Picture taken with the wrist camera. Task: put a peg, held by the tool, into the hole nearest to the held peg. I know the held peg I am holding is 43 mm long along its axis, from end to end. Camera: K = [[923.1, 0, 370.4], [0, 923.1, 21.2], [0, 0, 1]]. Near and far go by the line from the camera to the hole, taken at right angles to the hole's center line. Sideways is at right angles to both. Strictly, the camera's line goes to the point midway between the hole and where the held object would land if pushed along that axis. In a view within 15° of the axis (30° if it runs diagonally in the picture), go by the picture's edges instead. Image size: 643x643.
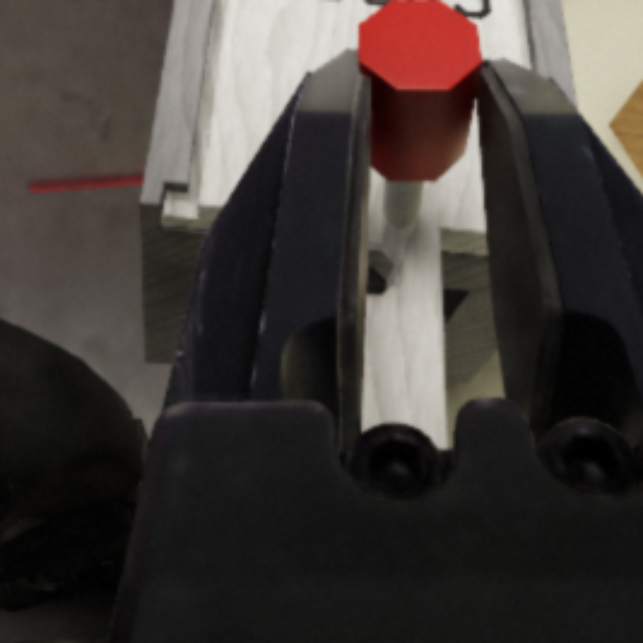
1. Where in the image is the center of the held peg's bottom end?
(399, 222)
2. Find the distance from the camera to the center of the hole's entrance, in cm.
14.8 cm
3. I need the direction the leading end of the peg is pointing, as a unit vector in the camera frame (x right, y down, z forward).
[-0.03, 0.68, 0.73]
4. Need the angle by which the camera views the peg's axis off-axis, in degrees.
31 degrees
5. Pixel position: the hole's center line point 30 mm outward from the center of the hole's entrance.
(416, 180)
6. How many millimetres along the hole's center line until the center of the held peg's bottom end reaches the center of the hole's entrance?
3 mm
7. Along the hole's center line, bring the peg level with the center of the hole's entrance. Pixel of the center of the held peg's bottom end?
(395, 230)
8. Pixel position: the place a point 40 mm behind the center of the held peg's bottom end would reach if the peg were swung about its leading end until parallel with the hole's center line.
(467, 85)
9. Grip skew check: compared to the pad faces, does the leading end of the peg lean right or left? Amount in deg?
Left, 3 degrees
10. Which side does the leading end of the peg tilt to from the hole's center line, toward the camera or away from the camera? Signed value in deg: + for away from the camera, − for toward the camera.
-1
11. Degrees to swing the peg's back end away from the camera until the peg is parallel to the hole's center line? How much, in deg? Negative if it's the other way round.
-1
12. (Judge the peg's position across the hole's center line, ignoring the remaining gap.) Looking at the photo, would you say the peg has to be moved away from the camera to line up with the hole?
No
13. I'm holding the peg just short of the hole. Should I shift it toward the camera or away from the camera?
I should shift it toward the camera.
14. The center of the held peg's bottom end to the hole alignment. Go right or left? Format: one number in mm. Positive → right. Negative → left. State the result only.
0
